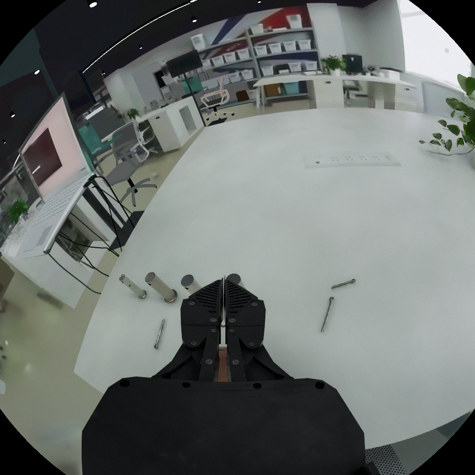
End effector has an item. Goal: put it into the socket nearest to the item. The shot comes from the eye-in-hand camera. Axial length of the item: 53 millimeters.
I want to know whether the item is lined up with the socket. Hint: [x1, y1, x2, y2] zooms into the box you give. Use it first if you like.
[160, 280, 260, 380]
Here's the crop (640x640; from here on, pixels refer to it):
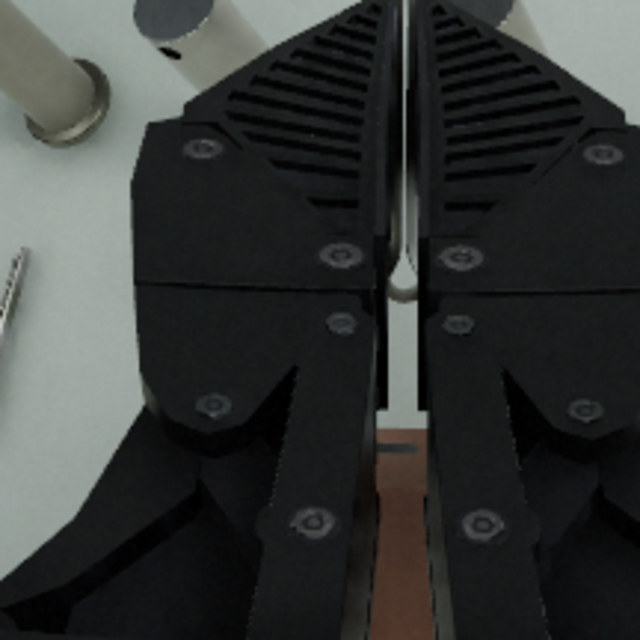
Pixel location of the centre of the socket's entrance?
(385, 448)
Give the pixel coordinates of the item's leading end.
(404, 302)
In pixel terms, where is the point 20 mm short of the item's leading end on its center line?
(404, 180)
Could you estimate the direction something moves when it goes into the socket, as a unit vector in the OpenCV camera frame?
[-0.01, 0.97, -0.24]
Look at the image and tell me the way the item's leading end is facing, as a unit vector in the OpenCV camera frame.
[-0.01, 0.98, -0.18]
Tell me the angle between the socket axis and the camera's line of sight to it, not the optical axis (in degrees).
72
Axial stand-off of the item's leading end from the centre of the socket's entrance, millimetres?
24.8 mm
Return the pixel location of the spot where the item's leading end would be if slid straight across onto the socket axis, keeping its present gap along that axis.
(385, 302)
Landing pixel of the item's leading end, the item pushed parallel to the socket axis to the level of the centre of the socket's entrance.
(403, 449)
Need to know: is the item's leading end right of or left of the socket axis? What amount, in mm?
2.9 mm right
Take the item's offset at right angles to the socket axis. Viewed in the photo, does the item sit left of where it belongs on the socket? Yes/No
No
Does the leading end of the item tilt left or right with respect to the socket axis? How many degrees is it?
0°
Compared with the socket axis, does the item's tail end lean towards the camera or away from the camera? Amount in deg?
3° towards
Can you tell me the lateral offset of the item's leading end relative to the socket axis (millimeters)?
2.9
